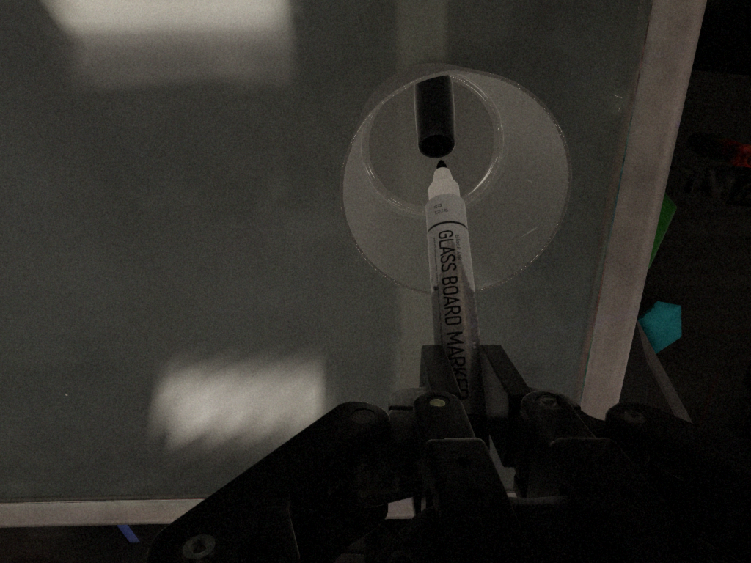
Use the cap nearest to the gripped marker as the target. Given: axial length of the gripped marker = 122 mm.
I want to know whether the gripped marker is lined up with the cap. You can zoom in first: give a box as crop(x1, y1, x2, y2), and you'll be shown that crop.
crop(380, 110, 500, 230)
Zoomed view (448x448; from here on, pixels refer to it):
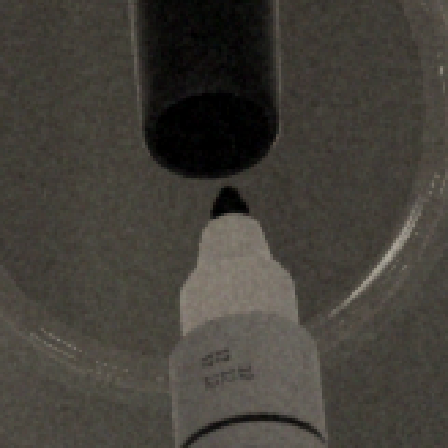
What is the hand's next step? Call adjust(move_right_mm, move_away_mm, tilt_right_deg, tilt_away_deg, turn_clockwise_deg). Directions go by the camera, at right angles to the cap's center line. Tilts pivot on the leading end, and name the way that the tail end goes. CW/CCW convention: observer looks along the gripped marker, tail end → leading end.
adjust(-1.5, 0.6, -1, 1, 0)
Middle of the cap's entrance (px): (211, 133)
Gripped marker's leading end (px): (227, 189)
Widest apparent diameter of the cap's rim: 117 px
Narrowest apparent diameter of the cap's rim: 81 px
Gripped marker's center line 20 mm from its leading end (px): (240, 328)
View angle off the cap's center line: 47°
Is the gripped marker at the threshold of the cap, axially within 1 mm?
No
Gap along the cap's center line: 0.0091 m
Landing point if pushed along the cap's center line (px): (223, 128)
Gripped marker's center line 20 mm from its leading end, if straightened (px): (236, 331)
